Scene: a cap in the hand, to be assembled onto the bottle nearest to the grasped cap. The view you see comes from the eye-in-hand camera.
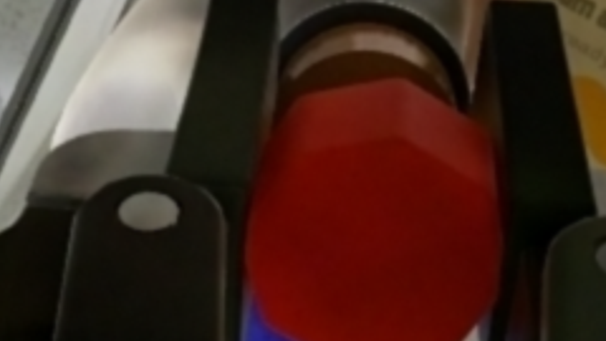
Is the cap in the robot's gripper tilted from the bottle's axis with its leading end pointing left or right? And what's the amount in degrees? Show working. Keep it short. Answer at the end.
Leading end at (375,195)
10 mm back along its center line: (375,244)
If it were straight, that would be at (378,237)
The difference has a component of 3.2 px left
At about 11.21 px/mm, that's 3.2 / 11.21 = 0.3 mm
Its back end leans asin(0.3 / 10) = 2° that way, so its leading end points right
Final answer: Right, 2°
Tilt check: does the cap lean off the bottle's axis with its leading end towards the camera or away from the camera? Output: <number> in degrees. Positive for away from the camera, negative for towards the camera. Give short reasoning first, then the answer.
If it were straight, the cap would be seen about 22° from end-on
It's seen about 26° from end-on
Its back end leans 26 - 22 = 4° away from the camera, so its leading end points towards the camera
Final answer: -4
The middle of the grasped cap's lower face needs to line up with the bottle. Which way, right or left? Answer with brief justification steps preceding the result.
Leading end at (375,195), bottle at (364,141)
Gap along the axis ≈ 13.3 mm
Pushed straight on, it lands at (373,147)
Its miss has a component of 8.0 px right
Scale that way ≈ 9.5 px/mm
Offset = 8.0 / 9.5 = 0.8 mm
Final answer: Left
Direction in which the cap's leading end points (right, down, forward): [0.07, -0.41, 0.91]
